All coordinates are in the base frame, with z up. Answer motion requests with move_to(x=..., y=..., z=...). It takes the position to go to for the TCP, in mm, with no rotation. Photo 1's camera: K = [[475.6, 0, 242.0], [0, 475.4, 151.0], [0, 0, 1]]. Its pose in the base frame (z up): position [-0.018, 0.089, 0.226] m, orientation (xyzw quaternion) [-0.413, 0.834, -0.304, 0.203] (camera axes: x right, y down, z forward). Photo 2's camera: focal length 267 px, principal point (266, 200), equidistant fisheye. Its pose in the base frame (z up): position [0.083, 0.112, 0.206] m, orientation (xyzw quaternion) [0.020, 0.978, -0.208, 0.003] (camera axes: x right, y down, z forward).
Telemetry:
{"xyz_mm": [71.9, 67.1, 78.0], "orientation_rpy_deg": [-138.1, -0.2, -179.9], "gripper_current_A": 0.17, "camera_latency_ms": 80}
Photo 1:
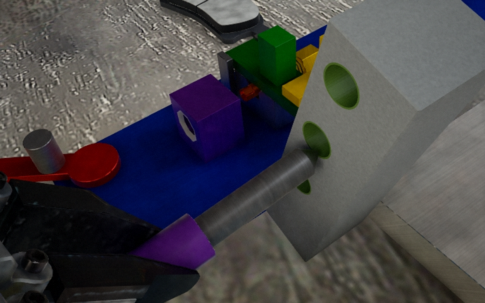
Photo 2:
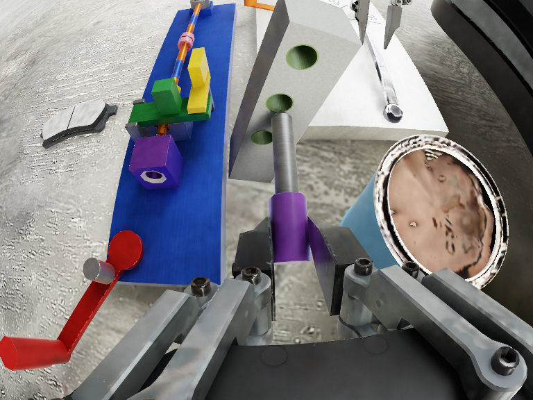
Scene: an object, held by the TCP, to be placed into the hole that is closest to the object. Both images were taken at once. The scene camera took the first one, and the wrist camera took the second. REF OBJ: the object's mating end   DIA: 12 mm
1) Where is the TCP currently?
[71.9, 67.1, 78.0]

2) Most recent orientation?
[-138.1, -0.2, -179.9]

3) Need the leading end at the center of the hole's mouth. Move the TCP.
move_to(x=72.9, y=66.7, z=83.7)
